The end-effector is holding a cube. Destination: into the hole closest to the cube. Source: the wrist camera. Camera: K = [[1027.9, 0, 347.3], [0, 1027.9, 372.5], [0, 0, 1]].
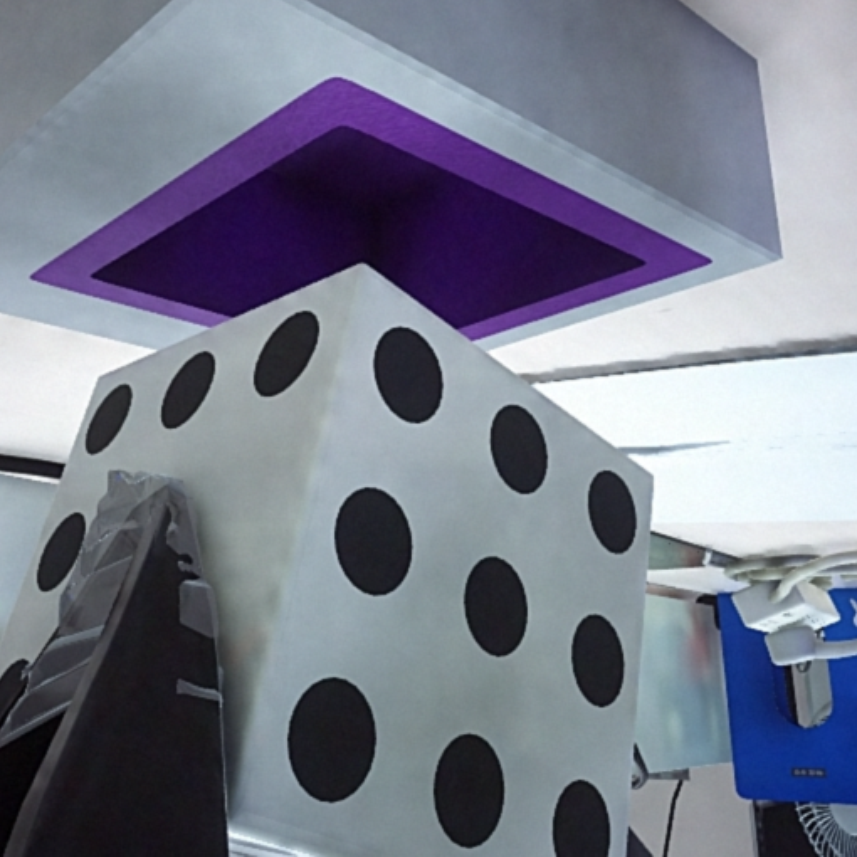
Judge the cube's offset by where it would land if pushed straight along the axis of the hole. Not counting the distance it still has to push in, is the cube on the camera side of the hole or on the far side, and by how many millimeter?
On the camera side, 5.2 mm.

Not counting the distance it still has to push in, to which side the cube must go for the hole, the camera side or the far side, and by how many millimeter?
To the far side, 5.2 mm.

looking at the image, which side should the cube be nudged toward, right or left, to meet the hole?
left

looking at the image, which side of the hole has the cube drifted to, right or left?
right

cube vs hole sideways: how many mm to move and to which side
0.6 mm, left

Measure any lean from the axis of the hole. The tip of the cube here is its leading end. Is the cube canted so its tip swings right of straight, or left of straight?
Right

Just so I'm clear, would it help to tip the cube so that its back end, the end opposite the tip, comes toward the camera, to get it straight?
No

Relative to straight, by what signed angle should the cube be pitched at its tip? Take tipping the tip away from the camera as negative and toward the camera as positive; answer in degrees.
+11.5°
